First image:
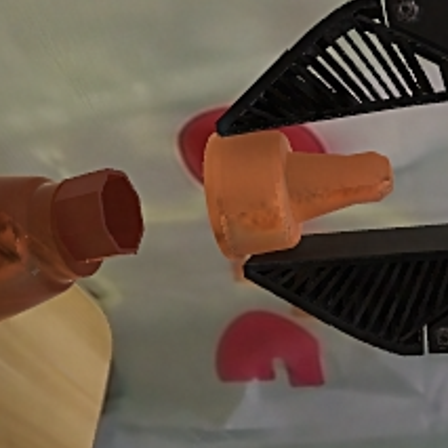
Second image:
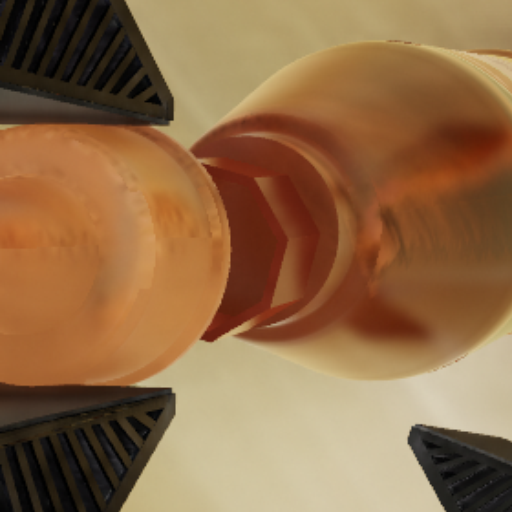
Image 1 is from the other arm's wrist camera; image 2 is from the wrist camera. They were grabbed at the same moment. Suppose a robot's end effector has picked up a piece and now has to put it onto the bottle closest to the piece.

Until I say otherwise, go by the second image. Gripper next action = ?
Swing the piece's rear end 4 degrees down in the image, pivoting on its leading end. Move the piece 1.9 mm down in the image. Then guide it straight on.
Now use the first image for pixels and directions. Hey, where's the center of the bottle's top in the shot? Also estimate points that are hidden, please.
(122, 211)
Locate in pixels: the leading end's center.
(224, 197)
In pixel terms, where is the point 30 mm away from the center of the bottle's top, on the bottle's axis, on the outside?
(226, 189)
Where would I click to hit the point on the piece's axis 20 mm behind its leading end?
(301, 187)
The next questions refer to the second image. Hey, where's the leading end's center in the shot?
(102, 252)
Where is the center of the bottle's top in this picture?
(198, 250)
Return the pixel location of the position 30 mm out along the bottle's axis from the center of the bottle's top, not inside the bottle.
(100, 269)
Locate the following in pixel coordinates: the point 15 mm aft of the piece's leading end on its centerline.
(38, 253)
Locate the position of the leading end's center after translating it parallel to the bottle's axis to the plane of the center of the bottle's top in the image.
(197, 236)
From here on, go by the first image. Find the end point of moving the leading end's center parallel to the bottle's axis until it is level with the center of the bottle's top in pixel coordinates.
(124, 218)
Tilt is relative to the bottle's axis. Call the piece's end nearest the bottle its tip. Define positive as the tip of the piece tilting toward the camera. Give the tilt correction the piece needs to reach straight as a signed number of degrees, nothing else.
-2
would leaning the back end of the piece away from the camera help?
no
